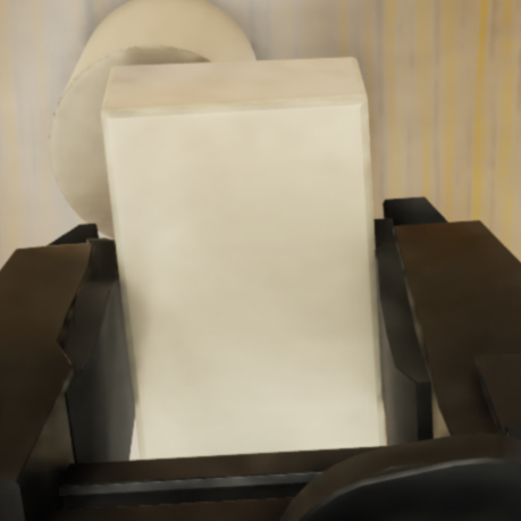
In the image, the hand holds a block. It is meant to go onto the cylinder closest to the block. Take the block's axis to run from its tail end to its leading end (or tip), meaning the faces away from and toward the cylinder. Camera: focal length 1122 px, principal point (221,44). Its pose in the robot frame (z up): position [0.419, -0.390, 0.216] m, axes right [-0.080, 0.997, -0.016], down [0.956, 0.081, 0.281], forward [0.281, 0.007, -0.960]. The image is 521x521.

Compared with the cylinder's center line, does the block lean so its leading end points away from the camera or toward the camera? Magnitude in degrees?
Toward, 2.3 degrees
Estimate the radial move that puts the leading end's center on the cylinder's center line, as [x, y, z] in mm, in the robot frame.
[-12.4, -14.4, 0.0]
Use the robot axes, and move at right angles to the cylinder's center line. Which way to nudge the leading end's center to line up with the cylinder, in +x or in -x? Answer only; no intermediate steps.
-x
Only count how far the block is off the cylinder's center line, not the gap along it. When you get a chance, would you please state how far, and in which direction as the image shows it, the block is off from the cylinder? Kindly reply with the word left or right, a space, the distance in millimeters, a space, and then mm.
right 14.3 mm
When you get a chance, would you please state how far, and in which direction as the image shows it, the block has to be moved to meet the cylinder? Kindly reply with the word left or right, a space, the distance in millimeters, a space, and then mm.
left 14.3 mm
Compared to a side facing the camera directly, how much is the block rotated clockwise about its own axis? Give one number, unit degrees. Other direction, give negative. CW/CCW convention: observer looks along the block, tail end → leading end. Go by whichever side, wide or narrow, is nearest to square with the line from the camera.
-4.5
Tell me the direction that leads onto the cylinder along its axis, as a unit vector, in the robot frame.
[0.00, 0.00, -1.00]
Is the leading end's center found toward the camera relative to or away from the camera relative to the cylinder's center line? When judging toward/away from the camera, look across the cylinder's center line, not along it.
Away
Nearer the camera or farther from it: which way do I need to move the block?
Nearer the camera.
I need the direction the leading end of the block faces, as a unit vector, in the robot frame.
[-0.04, 0.01, -1.00]
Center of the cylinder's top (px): (154,149)
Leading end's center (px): (252,277)
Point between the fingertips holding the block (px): (250,282)
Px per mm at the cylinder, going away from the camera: 6.8
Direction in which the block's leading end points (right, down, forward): [0.03, -0.32, 0.95]
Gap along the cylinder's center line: 10.9 mm
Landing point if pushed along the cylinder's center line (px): (251,240)
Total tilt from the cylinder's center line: 2.4 degrees
